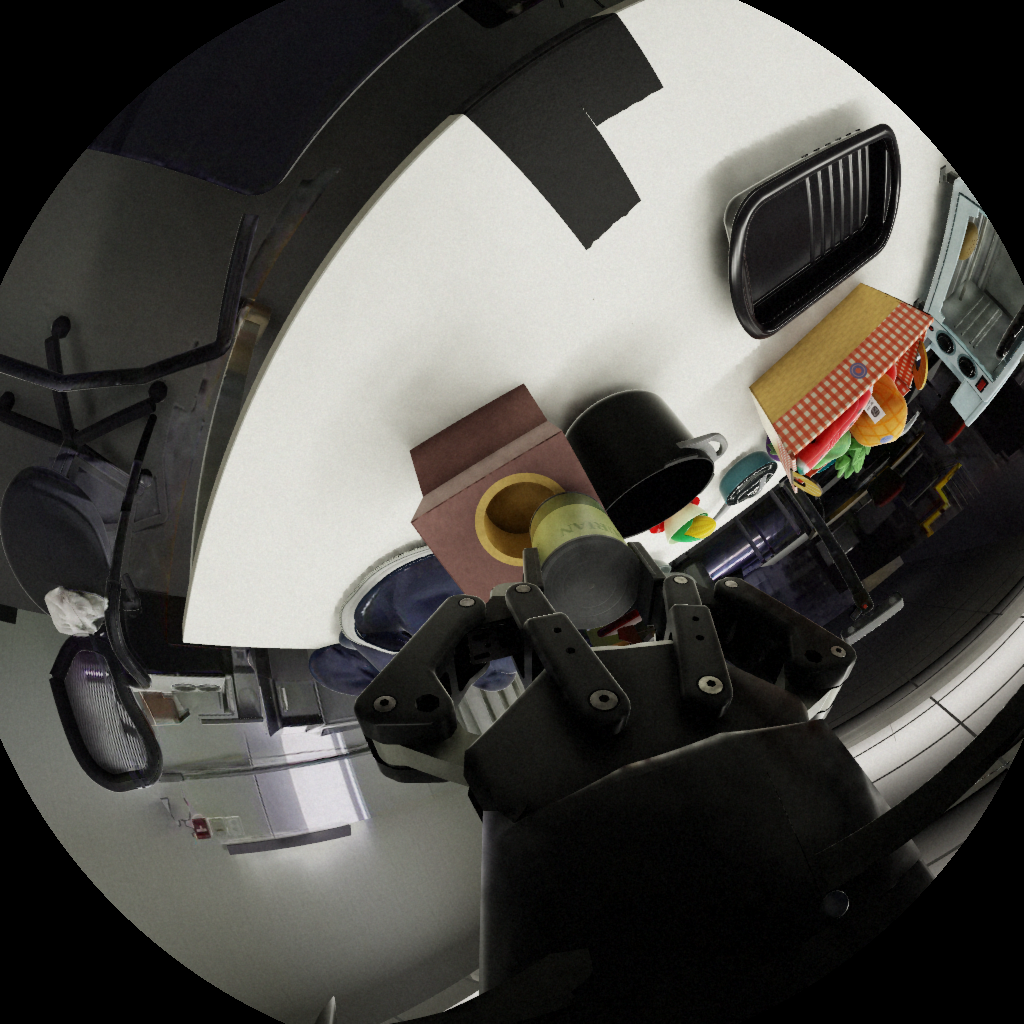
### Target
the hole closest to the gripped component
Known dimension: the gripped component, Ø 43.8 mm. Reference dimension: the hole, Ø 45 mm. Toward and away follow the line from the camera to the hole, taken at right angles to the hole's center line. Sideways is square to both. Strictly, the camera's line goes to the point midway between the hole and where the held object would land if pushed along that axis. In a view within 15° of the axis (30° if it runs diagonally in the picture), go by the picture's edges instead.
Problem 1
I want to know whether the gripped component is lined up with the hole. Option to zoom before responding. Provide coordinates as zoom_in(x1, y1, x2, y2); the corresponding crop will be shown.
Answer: zoom_in(410, 380, 720, 690)
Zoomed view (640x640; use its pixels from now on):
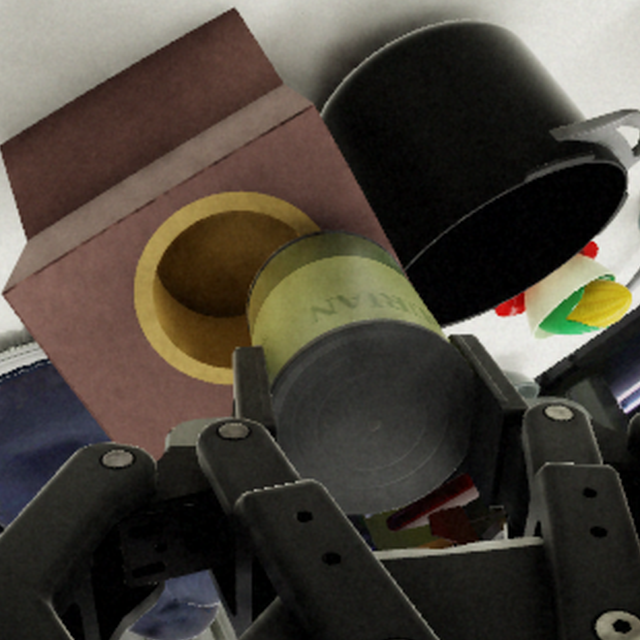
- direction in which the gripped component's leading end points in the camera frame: [-0.01, -0.33, 0.94]
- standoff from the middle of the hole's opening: 4.9 mm
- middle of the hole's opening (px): (237, 292)
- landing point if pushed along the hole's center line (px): (325, 301)
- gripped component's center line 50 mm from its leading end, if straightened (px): (377, 398)
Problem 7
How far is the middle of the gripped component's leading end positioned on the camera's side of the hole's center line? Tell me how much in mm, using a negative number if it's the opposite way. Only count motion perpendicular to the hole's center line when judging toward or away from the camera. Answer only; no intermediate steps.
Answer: -12.3
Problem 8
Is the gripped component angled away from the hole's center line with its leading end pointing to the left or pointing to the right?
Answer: right
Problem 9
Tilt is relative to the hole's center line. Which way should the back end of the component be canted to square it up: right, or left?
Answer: It should be canted right.
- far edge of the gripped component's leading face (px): (355, 376)
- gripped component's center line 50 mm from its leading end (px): (363, 399)
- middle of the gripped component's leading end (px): (328, 308)
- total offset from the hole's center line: 24.0 mm
